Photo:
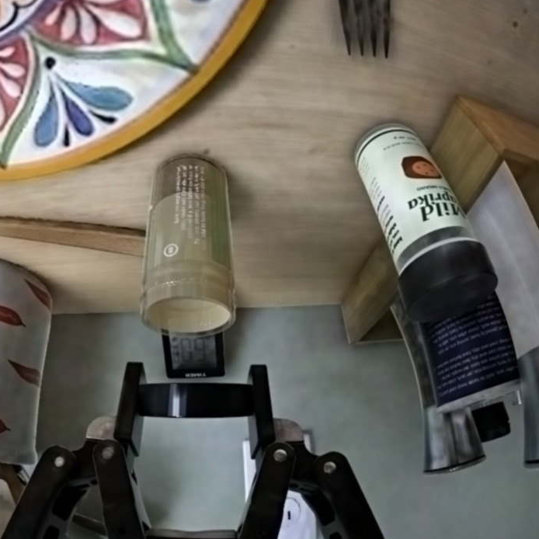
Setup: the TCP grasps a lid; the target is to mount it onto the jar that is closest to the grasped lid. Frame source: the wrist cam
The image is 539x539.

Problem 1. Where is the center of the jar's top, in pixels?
(188, 319)

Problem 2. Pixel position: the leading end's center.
(195, 386)

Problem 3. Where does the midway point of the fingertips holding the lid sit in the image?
(196, 371)

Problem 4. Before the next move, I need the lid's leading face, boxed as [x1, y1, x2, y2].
[138, 382, 253, 389]

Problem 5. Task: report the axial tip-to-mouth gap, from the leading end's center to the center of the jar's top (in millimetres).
33

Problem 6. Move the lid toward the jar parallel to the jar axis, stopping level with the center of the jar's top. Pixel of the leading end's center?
(195, 318)

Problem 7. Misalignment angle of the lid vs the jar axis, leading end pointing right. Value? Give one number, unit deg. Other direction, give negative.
0.5

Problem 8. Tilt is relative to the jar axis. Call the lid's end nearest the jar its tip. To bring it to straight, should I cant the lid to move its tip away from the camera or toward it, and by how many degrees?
Tip away from the camera, 10.1°

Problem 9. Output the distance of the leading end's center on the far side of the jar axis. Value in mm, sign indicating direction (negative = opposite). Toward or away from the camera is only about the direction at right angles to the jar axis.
-1
